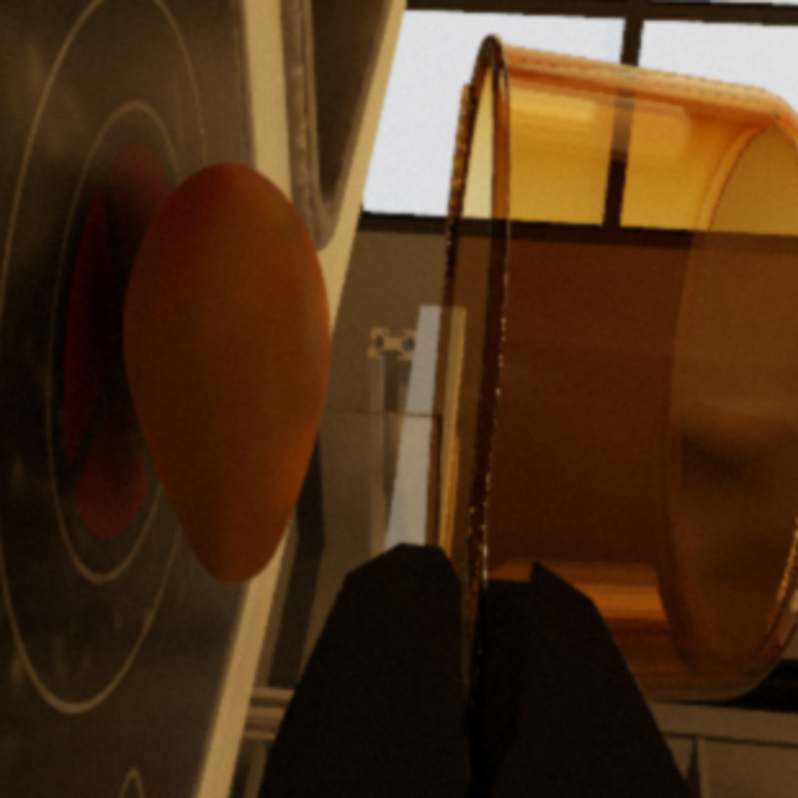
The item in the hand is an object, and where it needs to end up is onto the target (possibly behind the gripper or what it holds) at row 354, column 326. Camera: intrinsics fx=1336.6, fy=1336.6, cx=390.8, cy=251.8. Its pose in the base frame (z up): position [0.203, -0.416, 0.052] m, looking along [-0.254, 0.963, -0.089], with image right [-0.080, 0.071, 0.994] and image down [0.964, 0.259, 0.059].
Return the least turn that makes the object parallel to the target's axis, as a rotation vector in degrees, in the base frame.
[6, 0, 0]
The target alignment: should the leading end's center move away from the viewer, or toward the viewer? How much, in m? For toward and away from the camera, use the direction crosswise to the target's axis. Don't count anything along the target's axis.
Can't tell exactly from this view: somewhere between 0.0150 m toward and 0.0040 m toward. A closer look or another angle would help.
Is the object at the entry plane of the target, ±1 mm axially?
No
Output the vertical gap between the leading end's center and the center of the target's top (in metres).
0.0159
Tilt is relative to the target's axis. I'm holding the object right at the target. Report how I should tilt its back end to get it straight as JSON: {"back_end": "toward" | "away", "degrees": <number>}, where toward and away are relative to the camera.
{"back_end": "toward", "degrees": 6}
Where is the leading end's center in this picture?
(453, 363)
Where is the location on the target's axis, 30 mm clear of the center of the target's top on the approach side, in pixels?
(565, 370)
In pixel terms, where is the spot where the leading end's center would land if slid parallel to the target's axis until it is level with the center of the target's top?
(332, 355)
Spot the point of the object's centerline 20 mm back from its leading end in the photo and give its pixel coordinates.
(606, 377)
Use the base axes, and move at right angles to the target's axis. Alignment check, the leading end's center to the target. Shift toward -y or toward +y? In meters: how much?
0.0056 m -y
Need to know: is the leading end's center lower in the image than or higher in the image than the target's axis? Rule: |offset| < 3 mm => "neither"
neither
